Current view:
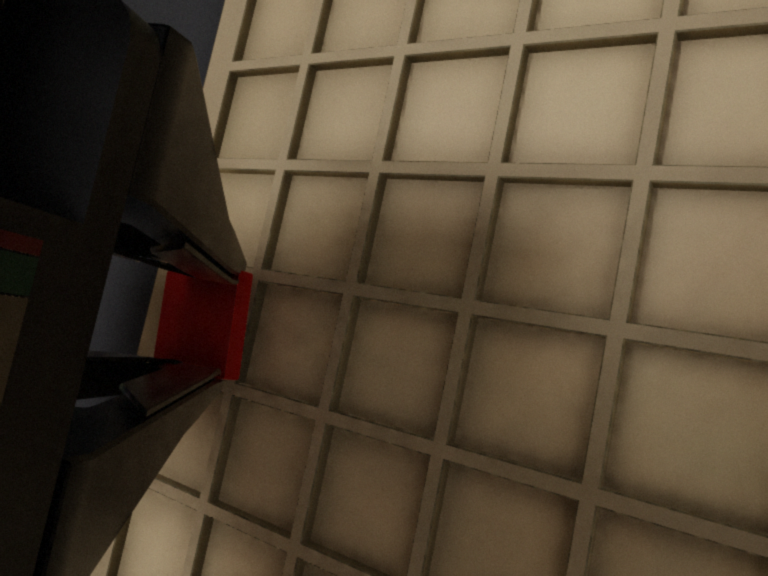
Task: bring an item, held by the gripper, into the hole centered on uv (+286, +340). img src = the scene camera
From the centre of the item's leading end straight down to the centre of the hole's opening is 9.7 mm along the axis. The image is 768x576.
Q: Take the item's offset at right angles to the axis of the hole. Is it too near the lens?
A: No
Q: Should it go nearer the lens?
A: Yes
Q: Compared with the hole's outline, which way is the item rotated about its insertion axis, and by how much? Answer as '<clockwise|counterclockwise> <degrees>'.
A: counterclockwise 7
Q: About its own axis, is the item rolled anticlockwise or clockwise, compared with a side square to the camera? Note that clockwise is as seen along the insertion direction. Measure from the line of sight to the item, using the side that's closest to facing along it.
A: anticlockwise
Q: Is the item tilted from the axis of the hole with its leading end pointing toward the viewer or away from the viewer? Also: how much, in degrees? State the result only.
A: toward, 1°
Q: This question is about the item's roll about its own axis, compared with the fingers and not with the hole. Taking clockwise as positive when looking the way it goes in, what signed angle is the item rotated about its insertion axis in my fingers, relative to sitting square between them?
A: -7°
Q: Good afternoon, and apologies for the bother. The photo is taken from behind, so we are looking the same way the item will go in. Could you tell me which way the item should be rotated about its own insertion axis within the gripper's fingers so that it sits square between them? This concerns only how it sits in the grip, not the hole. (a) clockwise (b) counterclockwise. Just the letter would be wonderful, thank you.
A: a
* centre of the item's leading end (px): (209,324)
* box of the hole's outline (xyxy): [235, 280, 342, 407]
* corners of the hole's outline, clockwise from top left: (259,280), (342,294), (317,407), (235,382)
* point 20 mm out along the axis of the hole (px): (227,329)
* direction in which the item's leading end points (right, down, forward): [0.51, 0.18, 0.84]
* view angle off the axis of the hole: 40°
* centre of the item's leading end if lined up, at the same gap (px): (260,335)
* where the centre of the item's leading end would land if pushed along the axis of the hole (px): (237,329)
